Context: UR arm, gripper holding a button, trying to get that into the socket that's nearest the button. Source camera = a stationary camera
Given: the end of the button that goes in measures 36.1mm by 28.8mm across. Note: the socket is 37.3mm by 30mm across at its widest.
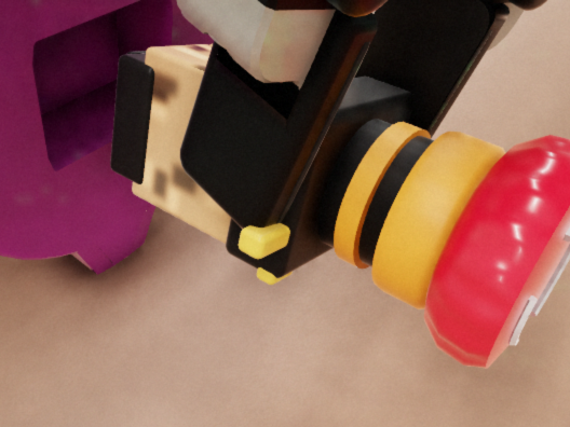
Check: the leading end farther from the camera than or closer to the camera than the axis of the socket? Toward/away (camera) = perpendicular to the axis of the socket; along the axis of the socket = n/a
Farther
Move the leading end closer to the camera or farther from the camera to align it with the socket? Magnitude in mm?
Closer, 4.3 mm
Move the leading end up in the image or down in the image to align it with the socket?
Down
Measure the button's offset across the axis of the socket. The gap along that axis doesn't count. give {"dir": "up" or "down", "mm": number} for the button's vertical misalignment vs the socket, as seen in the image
{"dir": "up", "mm": 2.8}
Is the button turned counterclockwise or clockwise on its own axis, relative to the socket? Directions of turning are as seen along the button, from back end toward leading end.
Clockwise
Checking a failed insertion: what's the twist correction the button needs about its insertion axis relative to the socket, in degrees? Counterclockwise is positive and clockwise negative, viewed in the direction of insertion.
17°
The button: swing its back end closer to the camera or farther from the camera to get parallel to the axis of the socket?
Farther
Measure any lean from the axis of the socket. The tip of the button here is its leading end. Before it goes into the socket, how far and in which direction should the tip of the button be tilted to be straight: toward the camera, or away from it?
4° toward the camera
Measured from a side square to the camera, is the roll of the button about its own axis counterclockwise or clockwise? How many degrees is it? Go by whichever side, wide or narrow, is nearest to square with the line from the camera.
Counterclockwise, 21 degrees
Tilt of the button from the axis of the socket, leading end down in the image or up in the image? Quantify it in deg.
Down, 6 degrees
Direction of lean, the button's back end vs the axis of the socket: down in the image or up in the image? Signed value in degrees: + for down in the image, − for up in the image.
-6
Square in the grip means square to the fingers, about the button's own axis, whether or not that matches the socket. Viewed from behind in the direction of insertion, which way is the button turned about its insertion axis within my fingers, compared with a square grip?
Clockwise
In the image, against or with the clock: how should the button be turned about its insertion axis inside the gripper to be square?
against the clock
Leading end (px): (170, 103)
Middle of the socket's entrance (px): (111, 82)
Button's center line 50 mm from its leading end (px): (371, 192)
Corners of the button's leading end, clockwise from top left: (113, 50), (230, 44), (213, 142), (104, 168)
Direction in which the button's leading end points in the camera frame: [-0.79, -0.46, 0.41]
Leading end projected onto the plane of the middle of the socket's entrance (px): (128, 77)
